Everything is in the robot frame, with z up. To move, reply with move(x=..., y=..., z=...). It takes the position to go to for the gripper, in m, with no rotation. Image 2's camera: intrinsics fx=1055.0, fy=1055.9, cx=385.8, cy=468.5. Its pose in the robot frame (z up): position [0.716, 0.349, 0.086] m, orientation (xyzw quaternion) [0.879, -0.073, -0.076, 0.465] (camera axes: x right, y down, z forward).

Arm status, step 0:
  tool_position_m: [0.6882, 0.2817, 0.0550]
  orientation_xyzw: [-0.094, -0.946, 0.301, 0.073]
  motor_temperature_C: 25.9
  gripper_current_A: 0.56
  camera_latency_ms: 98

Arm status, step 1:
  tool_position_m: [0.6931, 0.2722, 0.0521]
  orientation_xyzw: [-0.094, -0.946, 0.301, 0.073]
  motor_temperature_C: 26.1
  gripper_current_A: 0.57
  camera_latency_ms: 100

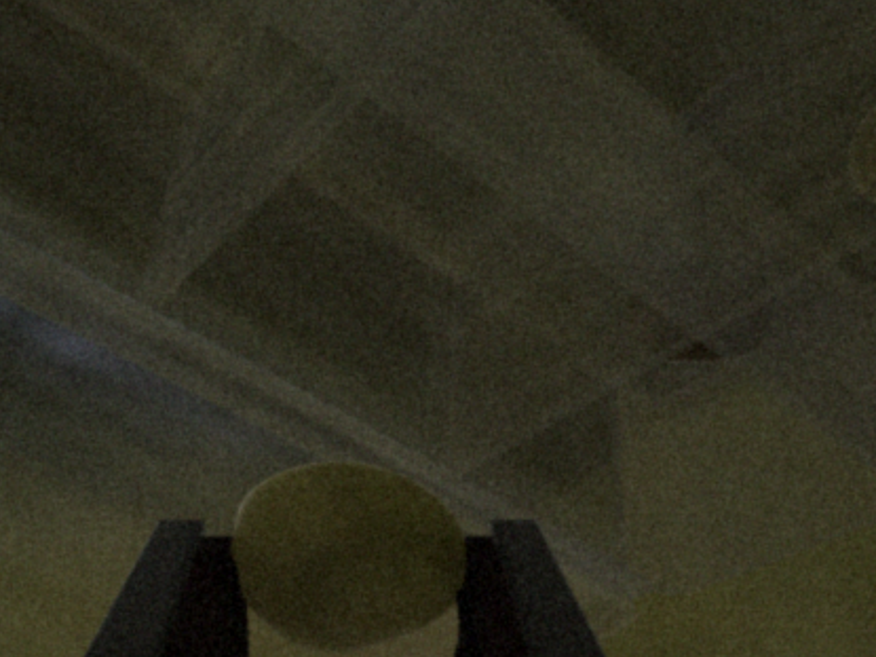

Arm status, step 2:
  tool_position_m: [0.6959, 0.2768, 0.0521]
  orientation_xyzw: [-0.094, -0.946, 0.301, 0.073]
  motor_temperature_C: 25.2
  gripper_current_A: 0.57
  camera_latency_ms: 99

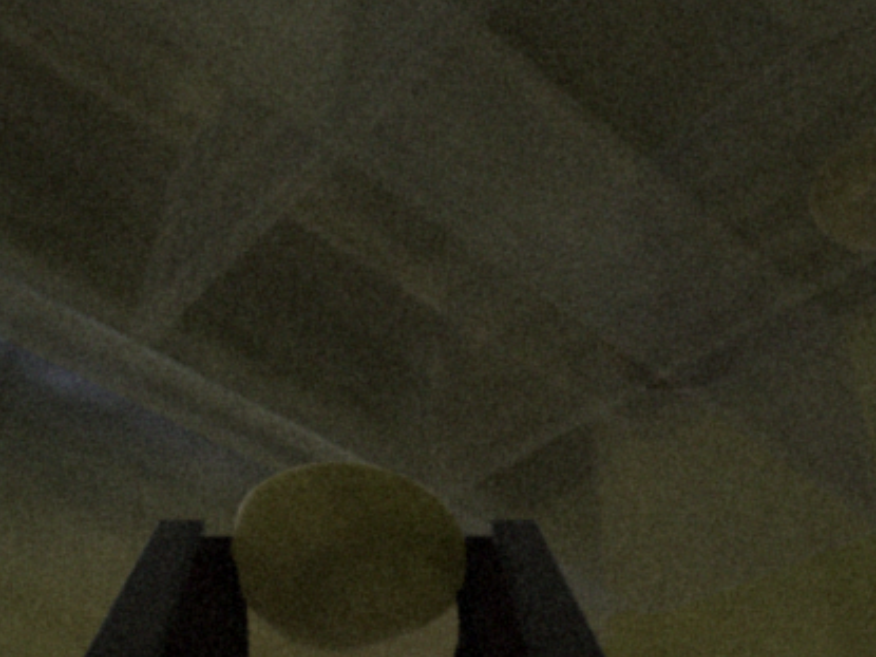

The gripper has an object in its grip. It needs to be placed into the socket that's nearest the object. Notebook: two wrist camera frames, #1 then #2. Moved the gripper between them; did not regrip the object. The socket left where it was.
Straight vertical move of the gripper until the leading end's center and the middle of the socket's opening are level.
move(x=0.6959, y=0.2768, z=0.0334)
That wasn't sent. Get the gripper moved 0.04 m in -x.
move(x=0.6559, y=0.2768, z=0.0521)
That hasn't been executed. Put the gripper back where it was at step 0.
move(x=0.6882, y=0.2817, z=0.0550)
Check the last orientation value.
[-0.094, -0.946, 0.301, 0.073]
